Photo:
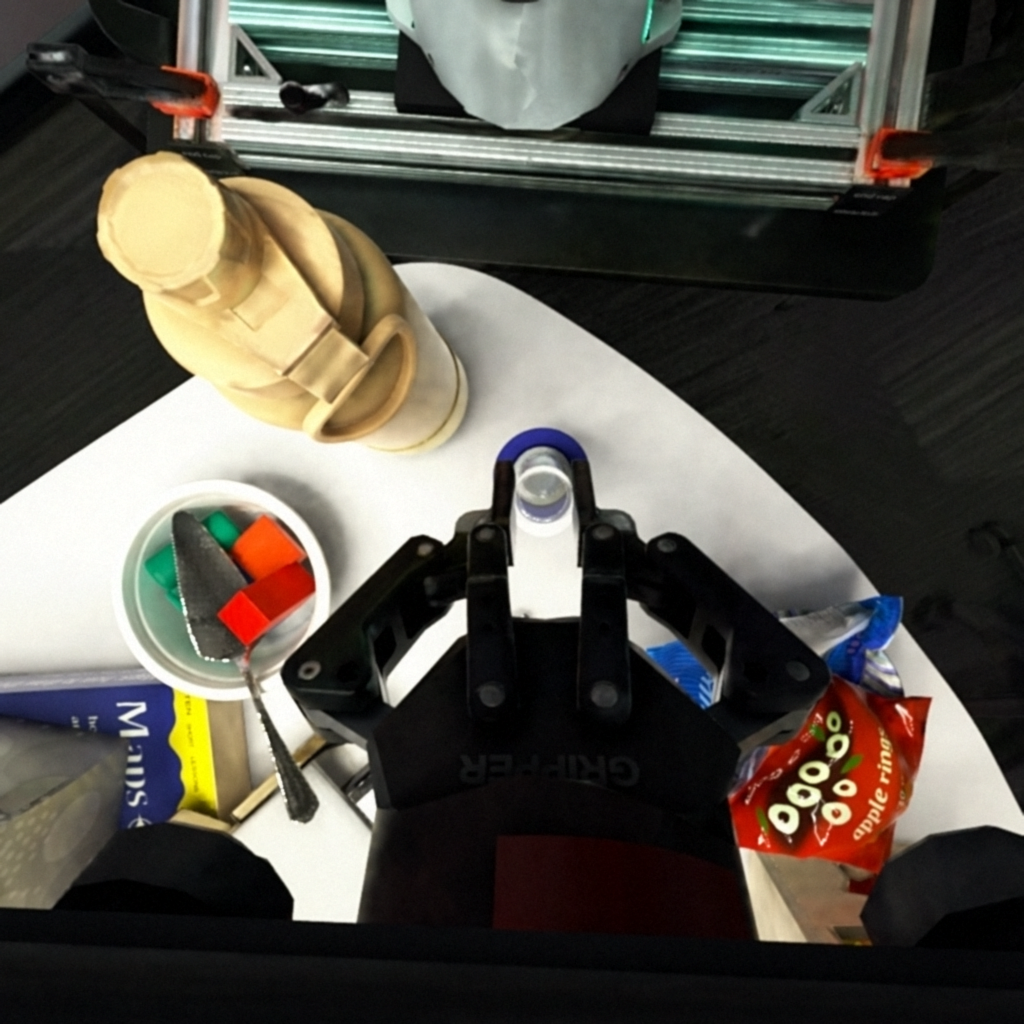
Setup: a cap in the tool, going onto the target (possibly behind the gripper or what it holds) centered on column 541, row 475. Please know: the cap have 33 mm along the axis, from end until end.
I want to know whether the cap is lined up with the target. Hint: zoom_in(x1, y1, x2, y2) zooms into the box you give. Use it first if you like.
zoom_in(480, 390, 640, 550)
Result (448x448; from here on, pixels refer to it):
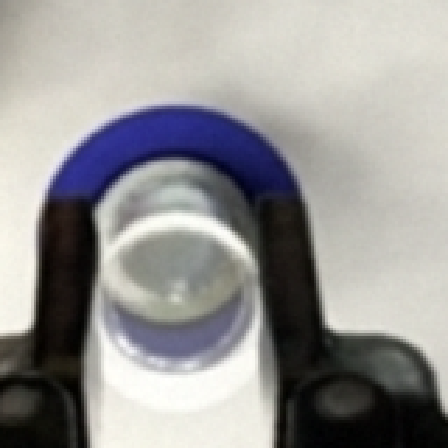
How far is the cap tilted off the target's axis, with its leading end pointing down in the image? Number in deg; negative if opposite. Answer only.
8
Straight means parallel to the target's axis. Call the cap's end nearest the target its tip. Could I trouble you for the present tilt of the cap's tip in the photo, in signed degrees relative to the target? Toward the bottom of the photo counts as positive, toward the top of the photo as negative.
+8°
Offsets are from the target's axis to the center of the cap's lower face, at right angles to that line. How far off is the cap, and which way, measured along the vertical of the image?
11.6 mm toward the bottom
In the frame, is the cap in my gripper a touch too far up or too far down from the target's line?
down
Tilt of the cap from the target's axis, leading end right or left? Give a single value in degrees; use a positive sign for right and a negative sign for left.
1
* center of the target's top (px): [173, 240]
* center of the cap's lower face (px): [177, 318]
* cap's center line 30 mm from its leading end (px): [177, 294]
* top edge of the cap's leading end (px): [178, 226]
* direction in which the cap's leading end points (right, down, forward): [0.06, 0.09, 0.99]
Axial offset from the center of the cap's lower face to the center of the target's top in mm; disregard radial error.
Can't tell exactly when looking along the axis: roughly 0 to 16 mm. A look from the side would settle it.
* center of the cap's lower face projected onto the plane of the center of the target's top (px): [177, 317]
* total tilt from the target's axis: 8 deg
